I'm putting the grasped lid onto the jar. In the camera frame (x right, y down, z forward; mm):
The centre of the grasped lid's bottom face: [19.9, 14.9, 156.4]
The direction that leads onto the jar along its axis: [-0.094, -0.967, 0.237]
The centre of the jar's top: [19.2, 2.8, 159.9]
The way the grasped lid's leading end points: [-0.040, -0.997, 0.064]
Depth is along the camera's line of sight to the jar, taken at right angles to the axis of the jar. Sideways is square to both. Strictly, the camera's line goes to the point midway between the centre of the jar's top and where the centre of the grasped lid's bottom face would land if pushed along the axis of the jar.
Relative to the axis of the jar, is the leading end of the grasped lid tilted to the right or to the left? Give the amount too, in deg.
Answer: 4.4 degrees right
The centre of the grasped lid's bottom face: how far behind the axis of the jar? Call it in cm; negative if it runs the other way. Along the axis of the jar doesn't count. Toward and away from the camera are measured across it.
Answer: -0.05
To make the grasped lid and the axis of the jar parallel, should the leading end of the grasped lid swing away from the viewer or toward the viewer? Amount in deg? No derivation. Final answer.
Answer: 9.6 degrees away
